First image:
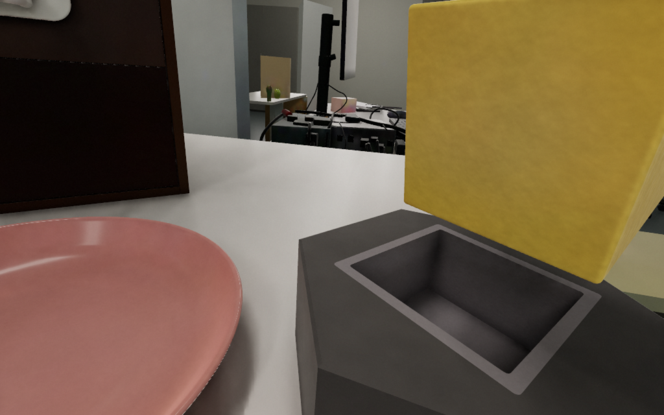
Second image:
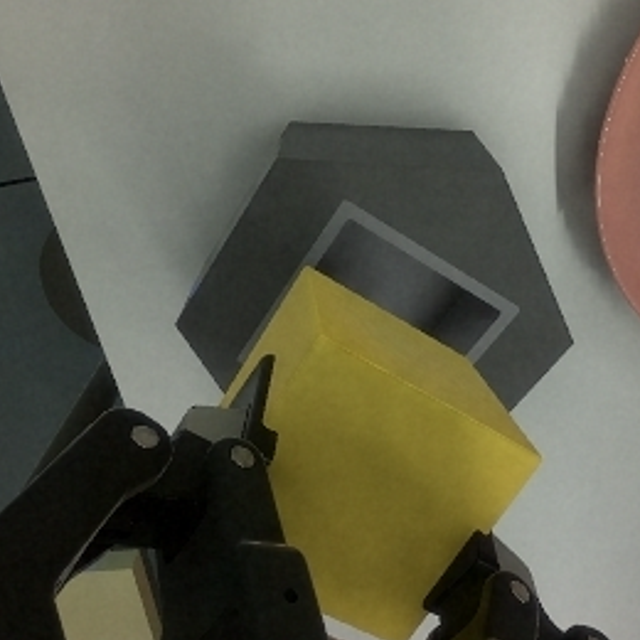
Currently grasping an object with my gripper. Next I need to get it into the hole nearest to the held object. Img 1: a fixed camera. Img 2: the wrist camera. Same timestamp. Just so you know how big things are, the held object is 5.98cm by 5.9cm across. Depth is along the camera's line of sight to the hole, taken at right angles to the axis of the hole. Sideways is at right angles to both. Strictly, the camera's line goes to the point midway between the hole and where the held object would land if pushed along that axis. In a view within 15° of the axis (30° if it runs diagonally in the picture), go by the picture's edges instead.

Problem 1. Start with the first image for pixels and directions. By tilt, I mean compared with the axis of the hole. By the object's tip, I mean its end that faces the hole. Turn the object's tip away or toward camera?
toward
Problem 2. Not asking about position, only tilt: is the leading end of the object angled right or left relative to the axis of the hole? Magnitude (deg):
4 deg right
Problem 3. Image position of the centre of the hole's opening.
(463, 279)
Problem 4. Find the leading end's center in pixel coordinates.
(526, 200)
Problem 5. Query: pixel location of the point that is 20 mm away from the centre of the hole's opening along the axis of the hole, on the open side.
(475, 234)
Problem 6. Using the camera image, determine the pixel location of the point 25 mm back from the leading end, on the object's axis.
(543, 129)
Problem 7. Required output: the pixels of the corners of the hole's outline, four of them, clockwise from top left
(348, 265), (440, 229), (584, 293), (508, 375)
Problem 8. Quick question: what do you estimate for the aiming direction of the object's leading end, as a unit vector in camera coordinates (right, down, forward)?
[0.08, 0.86, 0.50]
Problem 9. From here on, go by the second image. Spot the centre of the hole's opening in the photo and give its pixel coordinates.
(375, 334)
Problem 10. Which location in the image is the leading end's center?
(338, 390)
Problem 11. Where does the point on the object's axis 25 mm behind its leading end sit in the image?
(347, 428)
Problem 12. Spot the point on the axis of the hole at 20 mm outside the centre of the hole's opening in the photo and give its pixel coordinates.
(378, 364)
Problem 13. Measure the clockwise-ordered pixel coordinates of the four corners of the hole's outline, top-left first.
(348, 217), (502, 312), (398, 434), (253, 356)
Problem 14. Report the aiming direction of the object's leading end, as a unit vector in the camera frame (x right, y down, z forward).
[-0.10, -0.28, 0.95]
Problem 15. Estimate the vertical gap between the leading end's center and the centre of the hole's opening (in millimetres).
36.0
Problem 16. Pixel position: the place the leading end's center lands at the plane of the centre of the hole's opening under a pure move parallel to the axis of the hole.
(339, 333)
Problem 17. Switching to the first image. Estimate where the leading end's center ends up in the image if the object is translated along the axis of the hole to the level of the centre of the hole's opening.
(499, 287)
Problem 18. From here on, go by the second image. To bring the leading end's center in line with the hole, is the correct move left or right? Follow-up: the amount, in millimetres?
13.0 mm right
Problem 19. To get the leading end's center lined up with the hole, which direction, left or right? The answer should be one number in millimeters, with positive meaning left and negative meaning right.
-13.0
